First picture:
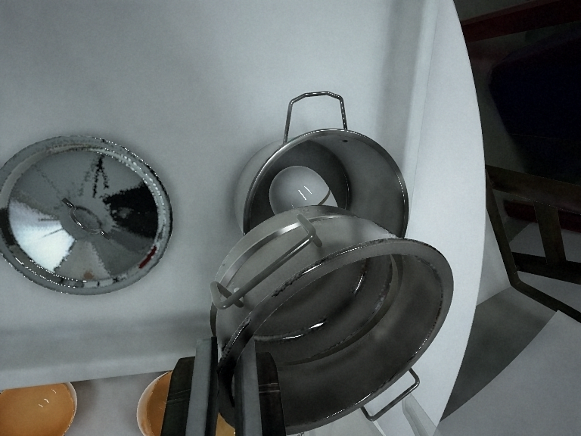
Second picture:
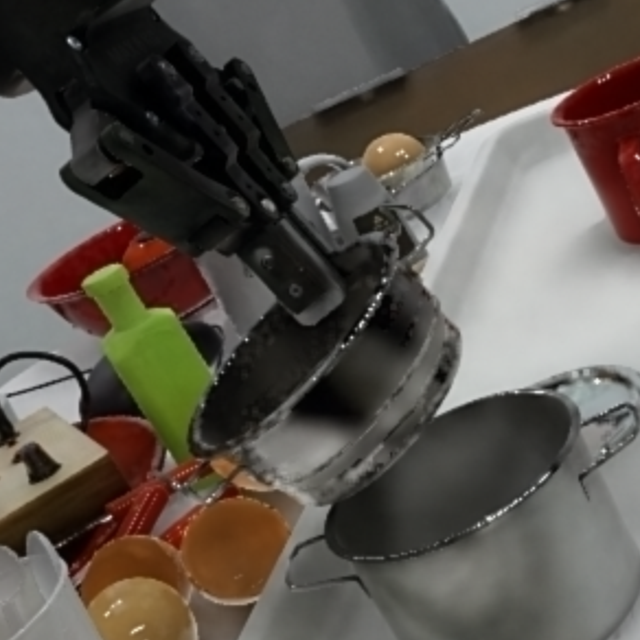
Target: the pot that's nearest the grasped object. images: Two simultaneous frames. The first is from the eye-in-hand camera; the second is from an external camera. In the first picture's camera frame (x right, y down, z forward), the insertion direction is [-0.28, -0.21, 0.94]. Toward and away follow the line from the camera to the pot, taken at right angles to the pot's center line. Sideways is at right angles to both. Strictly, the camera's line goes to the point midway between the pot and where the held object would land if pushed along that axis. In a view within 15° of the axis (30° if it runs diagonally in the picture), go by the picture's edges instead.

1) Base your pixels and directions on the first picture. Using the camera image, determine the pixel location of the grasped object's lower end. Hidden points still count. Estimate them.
x=296, y=277

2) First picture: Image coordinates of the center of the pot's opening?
x=332, y=221

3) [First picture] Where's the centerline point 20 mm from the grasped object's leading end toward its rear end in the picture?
x=315, y=307

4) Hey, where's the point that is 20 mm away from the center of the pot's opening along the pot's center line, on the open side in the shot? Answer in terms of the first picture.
x=349, y=230

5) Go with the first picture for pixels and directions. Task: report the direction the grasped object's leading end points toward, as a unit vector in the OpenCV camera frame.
[-0.39, -0.49, 0.78]

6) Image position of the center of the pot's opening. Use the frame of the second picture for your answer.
x=452, y=468

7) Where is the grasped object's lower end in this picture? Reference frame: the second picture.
x=383, y=415

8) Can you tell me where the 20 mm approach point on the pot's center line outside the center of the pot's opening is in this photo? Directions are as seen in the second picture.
x=426, y=422

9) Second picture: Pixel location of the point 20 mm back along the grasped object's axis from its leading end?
x=342, y=382

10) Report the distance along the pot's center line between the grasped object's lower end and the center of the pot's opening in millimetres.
16.8 mm

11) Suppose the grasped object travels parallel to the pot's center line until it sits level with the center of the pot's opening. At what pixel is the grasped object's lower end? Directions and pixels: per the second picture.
x=404, y=453

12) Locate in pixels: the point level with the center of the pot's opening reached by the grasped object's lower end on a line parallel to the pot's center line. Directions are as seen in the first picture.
x=287, y=265

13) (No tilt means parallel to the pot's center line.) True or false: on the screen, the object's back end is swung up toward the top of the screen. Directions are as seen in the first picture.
False

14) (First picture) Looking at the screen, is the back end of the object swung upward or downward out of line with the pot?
downward

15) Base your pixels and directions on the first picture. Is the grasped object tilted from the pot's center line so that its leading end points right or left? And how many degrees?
Left, 8°

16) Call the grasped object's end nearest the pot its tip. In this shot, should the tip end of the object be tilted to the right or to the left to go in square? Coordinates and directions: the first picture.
It should be tilted to the right.

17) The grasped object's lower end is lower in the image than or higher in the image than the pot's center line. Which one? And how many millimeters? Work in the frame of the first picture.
Lower, 22.5 mm

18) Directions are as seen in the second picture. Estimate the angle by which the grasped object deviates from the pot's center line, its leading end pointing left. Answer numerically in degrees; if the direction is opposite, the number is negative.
-19

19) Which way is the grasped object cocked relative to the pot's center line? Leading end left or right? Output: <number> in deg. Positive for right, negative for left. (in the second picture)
19
